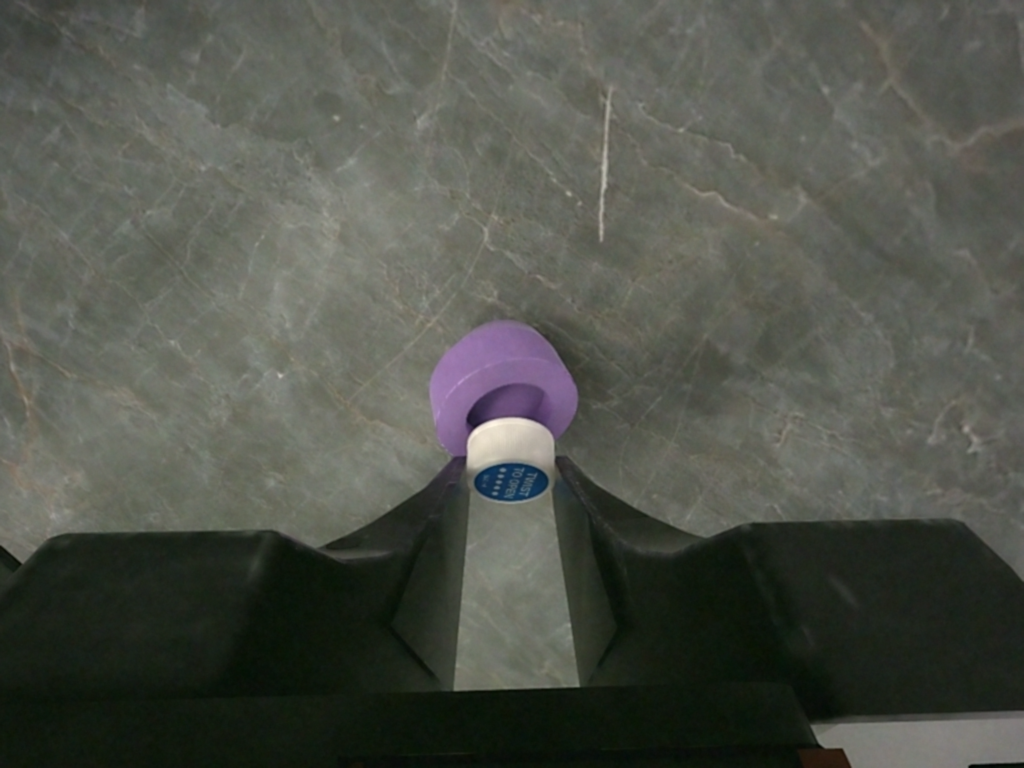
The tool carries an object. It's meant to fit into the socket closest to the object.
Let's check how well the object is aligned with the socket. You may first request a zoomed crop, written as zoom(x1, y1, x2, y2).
zoom(430, 360, 590, 520)
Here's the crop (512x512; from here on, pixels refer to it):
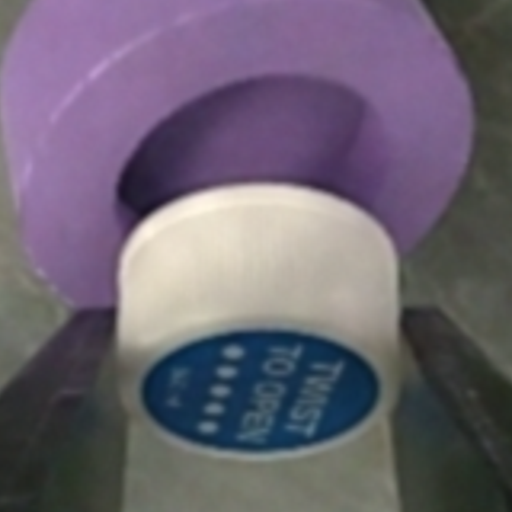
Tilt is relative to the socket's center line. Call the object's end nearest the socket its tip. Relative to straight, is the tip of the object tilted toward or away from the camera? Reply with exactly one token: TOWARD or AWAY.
TOWARD
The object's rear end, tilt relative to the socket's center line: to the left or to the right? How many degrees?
Left, 15.4°
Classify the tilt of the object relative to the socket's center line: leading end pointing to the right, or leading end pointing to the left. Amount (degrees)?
Right, 15.4°
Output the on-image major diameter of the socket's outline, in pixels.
288 px
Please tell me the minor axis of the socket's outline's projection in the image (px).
196 px
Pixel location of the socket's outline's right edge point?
(389, 135)
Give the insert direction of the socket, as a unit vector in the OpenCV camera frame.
[-0.27, -0.62, 0.73]
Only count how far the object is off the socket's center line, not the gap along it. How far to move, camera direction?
3.8 mm toward the camera.
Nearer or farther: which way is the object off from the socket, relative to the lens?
Farther
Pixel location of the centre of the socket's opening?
(255, 185)
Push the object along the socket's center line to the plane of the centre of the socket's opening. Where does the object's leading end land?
(238, 216)
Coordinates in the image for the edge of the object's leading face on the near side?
(224, 186)
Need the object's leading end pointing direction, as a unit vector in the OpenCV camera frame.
[-0.02, -0.72, 0.69]
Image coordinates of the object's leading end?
(258, 270)
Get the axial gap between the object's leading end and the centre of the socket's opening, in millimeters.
8.7 mm
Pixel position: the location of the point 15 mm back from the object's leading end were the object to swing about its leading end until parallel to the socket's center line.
(296, 377)
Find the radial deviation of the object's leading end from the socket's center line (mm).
4.9 mm
